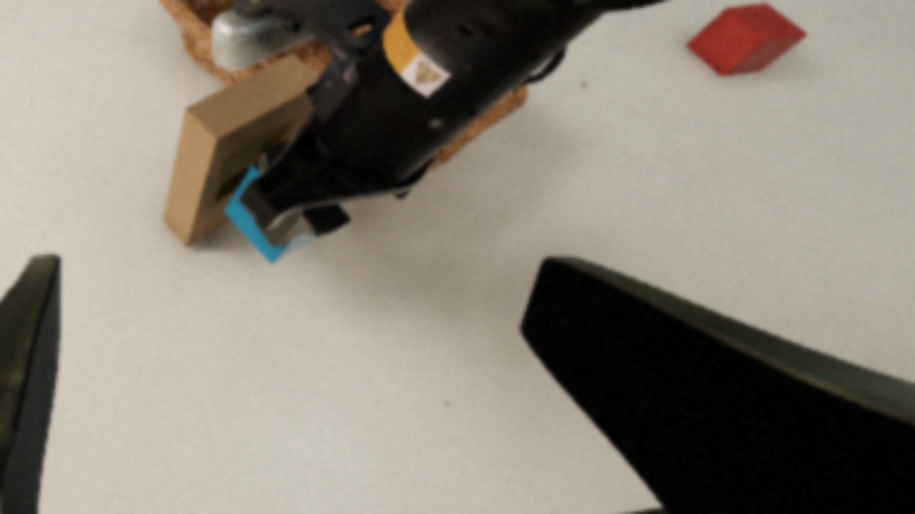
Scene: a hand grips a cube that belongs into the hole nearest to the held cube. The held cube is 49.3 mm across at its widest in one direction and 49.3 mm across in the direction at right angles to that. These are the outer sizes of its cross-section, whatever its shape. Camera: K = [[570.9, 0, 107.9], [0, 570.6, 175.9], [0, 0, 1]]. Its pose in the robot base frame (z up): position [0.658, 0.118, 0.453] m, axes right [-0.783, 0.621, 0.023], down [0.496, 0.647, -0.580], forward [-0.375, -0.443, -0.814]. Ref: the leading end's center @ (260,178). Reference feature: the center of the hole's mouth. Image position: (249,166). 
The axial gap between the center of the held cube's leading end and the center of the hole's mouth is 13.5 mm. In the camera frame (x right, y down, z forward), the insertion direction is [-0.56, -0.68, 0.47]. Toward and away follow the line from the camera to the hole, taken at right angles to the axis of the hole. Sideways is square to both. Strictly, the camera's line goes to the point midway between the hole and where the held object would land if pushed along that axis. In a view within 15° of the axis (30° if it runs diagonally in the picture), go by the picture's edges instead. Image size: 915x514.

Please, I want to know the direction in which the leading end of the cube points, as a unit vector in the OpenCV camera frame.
[-0.56, -0.70, 0.45]

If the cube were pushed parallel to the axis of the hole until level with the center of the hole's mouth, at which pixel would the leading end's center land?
(247,164)

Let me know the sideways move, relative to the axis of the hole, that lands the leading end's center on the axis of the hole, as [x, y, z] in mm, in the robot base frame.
[-3.0, 0.2, -3.7]

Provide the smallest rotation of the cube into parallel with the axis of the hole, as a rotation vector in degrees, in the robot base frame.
[1, 0, 0]

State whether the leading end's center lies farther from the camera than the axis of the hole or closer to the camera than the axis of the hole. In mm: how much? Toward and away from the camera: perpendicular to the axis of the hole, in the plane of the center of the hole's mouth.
Hard to tell from this view: somewhere between 24 mm closer and 2 mm closer. A closer look or another angle would help.

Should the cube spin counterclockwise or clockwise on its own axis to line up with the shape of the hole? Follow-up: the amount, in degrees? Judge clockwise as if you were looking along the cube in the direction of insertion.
Counterclockwise, 13°

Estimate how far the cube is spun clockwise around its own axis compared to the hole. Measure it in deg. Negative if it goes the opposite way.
+13

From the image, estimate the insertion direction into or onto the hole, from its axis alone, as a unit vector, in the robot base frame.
[-0.08, -1.00, 0.00]

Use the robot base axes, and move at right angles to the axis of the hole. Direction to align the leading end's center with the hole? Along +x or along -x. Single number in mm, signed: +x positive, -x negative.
-3
